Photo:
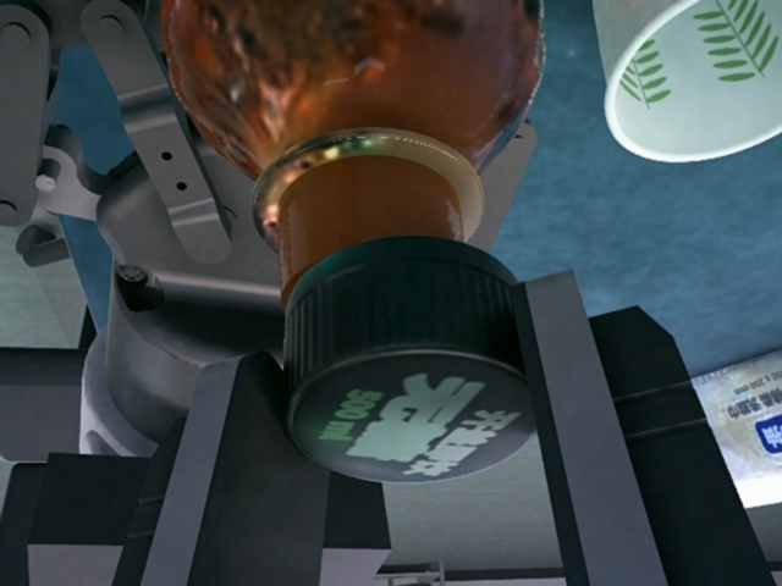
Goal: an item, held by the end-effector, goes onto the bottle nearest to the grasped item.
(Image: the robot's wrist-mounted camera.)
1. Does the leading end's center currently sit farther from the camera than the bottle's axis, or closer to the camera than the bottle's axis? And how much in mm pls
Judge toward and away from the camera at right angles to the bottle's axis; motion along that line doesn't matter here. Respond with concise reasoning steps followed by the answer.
Leading end at [406, 319], bottle at [376, 302]
Gap along the axis ≈ 3.0 mm
Pushed straight on, it lands at [404, 299]
Its miss has a component of 2.0 px closer to the camera
Scale that way ≈ 3.85 px/mm
Offset = 2.0 / 3.85 = 0.5 mm
Answer: 0.5 mm closer
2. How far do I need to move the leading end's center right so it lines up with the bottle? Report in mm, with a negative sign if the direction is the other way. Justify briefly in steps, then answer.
Leading end at [406, 319], bottle at [376, 302]
Gap along the axis ≈ 3.0 mm
Pushed straight on, it lands at [404, 299]
Its miss has a component of 28.4 px right
Scale that way ≈ 7.6 px/mm
Offset = 28.4 / 7.6 = 3.7 mm
Answer: -3.7
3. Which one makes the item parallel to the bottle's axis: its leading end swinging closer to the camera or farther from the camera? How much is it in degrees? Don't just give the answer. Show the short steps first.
Leading end at [406, 319]
10 mm back along its center line: [409, 383]
If it were straight, that would be at [411, 390]
The difference has a component of 5.9 px closer to the camera
At about 3.31 px/mm, that's 5.9 / 3.31 = 1.8 mm
Its back end leans asin(1.8 / 10) = 10° that way, so its leading end points farther from the camera
Answer: 10° closer
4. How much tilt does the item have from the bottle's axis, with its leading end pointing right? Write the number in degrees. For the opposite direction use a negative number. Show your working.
Leading end at [406, 319]
10 mm back along its center line: [409, 383]
If it were straight, that would be at [411, 390]
The difference has a component of 1.5 px left
At about 8.28 px/mm, that's 1.5 / 8.28 = 0.2 mm
Its back end leans asin(0.2 / 10) = 1° that way, so its leading end points right
Answer: 1
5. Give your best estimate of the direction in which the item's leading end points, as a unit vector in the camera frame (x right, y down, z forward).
[-0.03, -0.75, 0.66]
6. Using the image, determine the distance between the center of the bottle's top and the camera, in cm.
9.3 cm
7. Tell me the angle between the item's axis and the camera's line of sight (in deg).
51
